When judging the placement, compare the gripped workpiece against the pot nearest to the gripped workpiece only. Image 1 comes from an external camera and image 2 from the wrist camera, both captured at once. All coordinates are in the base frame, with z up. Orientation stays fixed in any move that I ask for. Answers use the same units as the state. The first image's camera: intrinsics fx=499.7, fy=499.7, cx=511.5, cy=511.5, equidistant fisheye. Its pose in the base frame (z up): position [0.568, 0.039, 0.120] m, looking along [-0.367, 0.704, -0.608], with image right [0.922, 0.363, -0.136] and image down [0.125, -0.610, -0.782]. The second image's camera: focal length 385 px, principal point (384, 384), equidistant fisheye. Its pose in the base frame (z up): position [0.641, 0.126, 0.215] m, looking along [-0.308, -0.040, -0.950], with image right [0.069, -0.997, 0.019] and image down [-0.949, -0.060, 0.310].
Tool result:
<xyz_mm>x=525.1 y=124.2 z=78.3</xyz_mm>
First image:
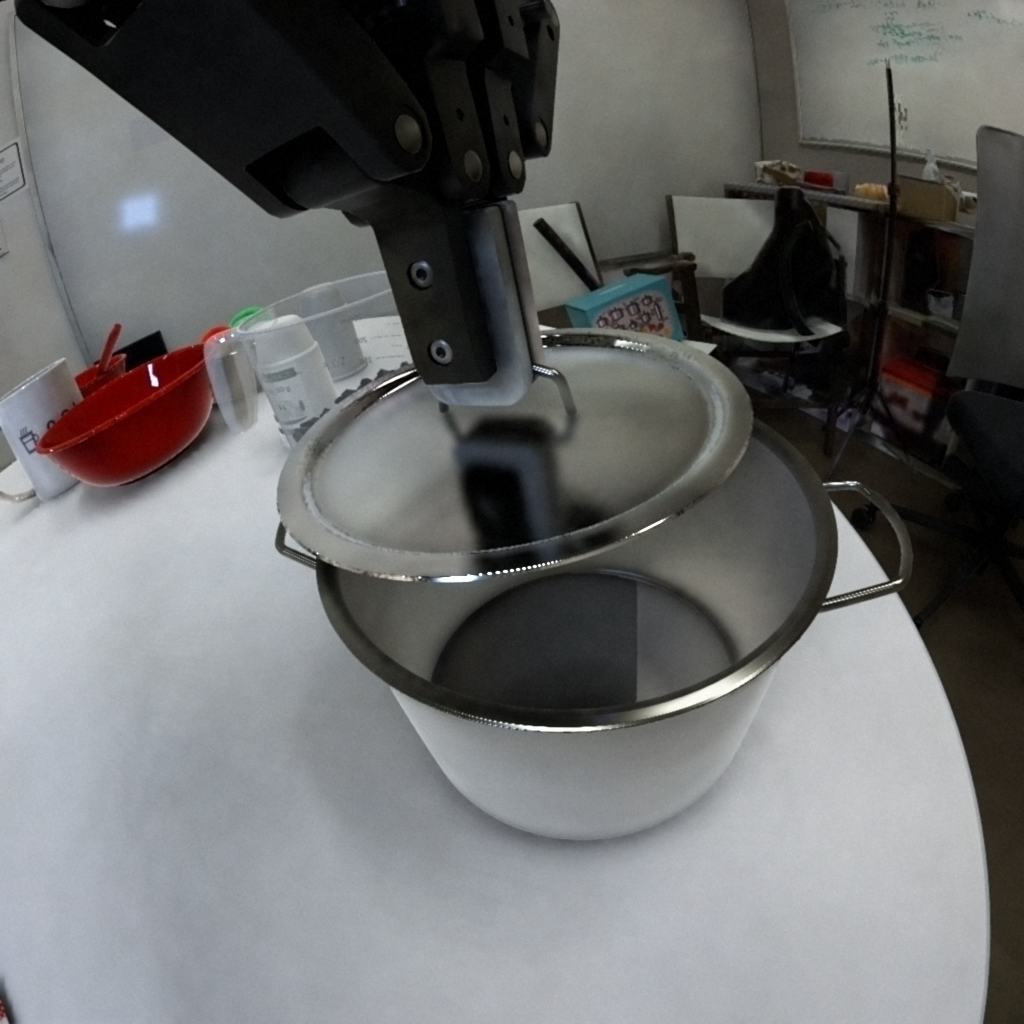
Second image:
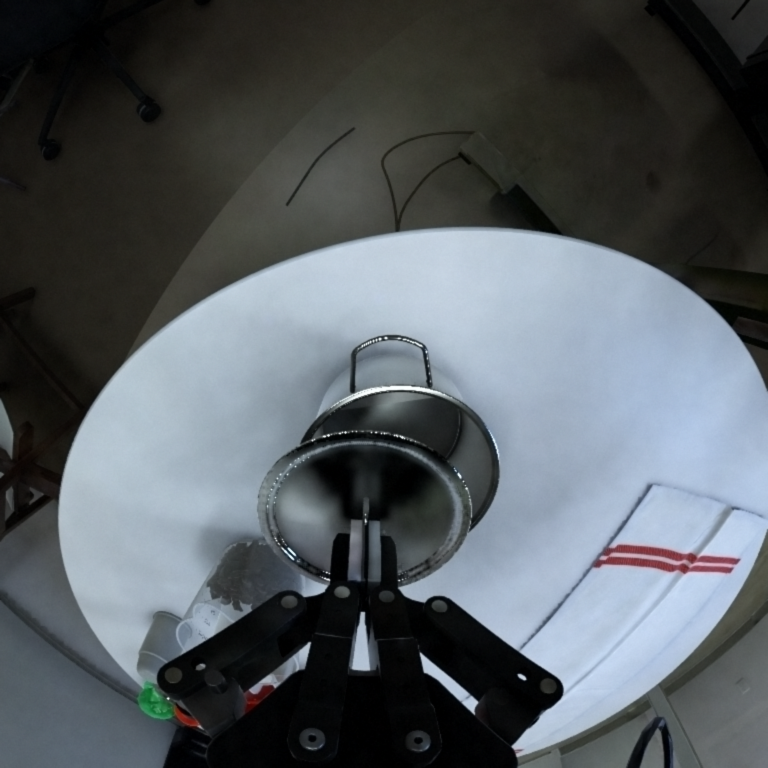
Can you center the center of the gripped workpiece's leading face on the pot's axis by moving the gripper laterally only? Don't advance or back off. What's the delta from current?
x=18.1 y=-14.4 z=0.0
